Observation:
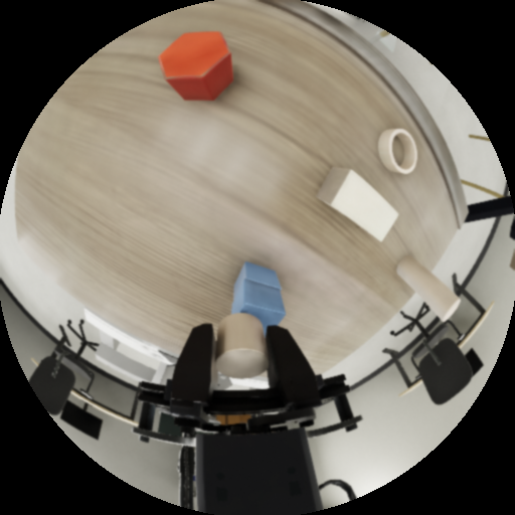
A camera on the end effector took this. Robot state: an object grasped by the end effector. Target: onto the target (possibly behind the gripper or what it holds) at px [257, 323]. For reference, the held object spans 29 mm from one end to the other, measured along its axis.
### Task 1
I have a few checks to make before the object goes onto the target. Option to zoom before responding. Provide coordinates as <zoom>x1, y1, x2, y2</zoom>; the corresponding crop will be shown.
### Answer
<zoom>160, 240, 320, 400</zoom>
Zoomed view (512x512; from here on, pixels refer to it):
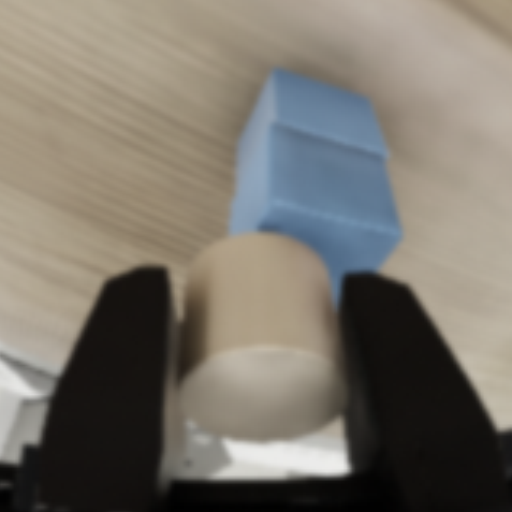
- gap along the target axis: 5 mm
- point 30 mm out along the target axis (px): (324, 393)
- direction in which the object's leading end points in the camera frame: [-0.11, -0.36, 0.93]
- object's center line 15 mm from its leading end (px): (260, 340)

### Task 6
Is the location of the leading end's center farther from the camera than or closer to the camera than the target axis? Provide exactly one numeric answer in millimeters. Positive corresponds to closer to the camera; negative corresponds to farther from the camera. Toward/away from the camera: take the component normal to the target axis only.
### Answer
1

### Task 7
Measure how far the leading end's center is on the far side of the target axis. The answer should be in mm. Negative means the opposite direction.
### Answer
-1
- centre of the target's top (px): (312, 266)

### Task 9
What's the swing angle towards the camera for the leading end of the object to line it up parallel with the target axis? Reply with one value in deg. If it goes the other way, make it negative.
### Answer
8
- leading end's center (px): (257, 284)
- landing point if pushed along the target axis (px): (257, 267)
